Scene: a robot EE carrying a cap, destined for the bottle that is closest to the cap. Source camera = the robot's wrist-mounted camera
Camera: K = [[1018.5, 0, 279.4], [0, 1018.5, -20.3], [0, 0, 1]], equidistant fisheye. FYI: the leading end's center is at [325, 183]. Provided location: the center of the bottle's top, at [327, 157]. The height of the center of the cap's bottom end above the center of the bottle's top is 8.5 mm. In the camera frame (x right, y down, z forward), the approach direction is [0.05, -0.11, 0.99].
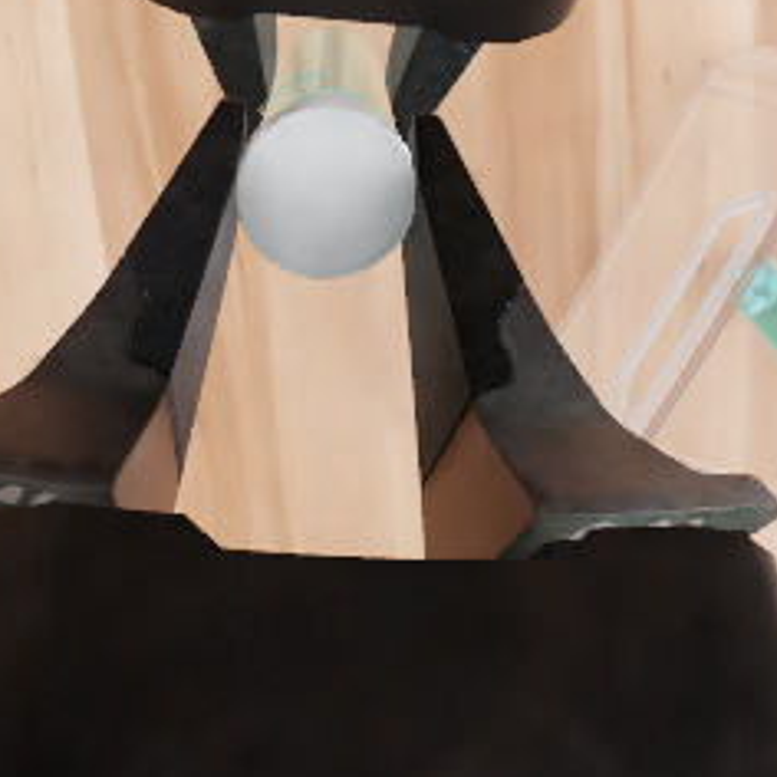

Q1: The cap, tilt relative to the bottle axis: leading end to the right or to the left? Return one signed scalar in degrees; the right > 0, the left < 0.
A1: -1.1
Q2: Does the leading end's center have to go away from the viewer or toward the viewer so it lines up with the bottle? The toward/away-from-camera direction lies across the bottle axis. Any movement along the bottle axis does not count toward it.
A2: Toward
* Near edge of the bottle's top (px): [327, 85]
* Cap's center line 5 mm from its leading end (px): [326, 192]
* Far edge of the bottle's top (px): [327, 226]
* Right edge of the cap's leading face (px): [413, 182]
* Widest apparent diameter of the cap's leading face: 177 px
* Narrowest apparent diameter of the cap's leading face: 168 px
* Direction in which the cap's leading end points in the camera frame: [0.03, -0.06, 1.00]
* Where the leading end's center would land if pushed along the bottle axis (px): [325, 167]
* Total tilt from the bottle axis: 2.9 deg
